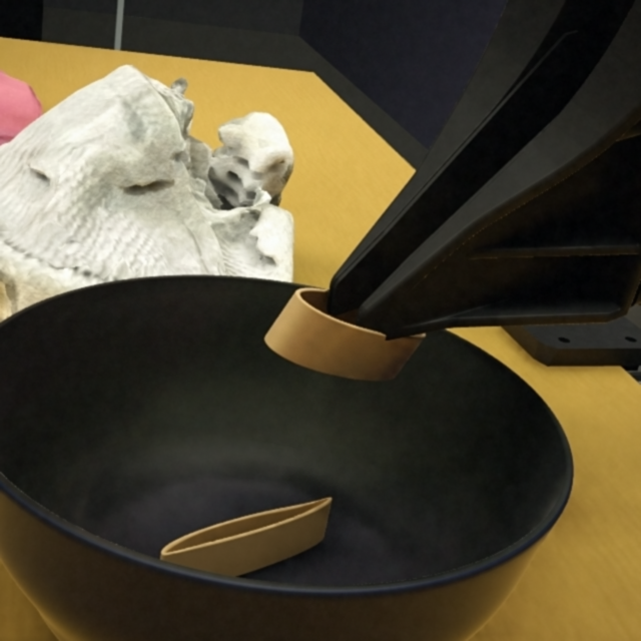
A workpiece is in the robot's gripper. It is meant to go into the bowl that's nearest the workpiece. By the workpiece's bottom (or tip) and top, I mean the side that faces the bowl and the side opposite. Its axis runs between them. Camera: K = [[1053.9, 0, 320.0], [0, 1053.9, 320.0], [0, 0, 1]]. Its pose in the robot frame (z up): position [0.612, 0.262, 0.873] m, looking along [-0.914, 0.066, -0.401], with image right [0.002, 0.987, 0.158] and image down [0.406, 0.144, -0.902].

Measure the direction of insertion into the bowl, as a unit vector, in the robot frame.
[0.00, 0.00, -1.00]
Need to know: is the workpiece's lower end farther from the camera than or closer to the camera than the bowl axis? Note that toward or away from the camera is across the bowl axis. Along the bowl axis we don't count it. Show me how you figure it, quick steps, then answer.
Bottom at (330, 358), bowl at (273, 393)
Gap along the axis ≈ 15.1 mm
Pushed straight in, it lands at (321, 406)
Its miss has a component of 5.0 px closer to the camera
Scale that way ≈ 1.68 px/mm
Offset = 5.0 / 1.68 = 3.0 mm
So: Closer
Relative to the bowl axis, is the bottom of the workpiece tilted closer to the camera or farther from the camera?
Closer
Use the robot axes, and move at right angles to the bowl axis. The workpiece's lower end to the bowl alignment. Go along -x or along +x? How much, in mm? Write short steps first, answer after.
Move right ≈ -14.0 mm, along [0.06, 1.00, 0.00]
Move farther from the camera ≈ 3.0 mm, along [-1.00, 0.06, 0.00]
x: -14.0 × 0.06 + 3.0 × -1.0 = -3.8 mm
So: 3.8 mm -x
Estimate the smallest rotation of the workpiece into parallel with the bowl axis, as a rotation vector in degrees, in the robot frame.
[24, 2, 0]
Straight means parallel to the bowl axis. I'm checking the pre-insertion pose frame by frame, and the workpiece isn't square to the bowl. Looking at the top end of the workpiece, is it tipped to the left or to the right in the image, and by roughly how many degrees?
To the right, about 24°
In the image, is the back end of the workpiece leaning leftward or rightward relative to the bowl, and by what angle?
Rightward, 24°
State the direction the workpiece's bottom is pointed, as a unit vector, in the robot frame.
[0.03, -0.41, -0.91]
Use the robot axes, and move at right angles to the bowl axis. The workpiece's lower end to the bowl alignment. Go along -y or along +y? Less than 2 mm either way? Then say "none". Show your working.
Move right ≈ -14.0 mm, along [0.06, 1.00, 0.00]
Move farther from the camera ≈ 3.0 mm, along [-1.00, 0.06, 0.00]
y: -14.0 × 1.0 + 3.0 × 0.06 = -13.8 mm
So: -y
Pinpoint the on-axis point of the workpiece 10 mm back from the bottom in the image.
(350, 330)
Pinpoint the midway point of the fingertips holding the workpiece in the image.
(345, 312)
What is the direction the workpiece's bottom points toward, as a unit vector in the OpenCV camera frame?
[-0.54, 0.78, 0.31]
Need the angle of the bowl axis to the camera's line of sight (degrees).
62
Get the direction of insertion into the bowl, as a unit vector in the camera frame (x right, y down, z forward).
[-0.16, 0.90, 0.40]
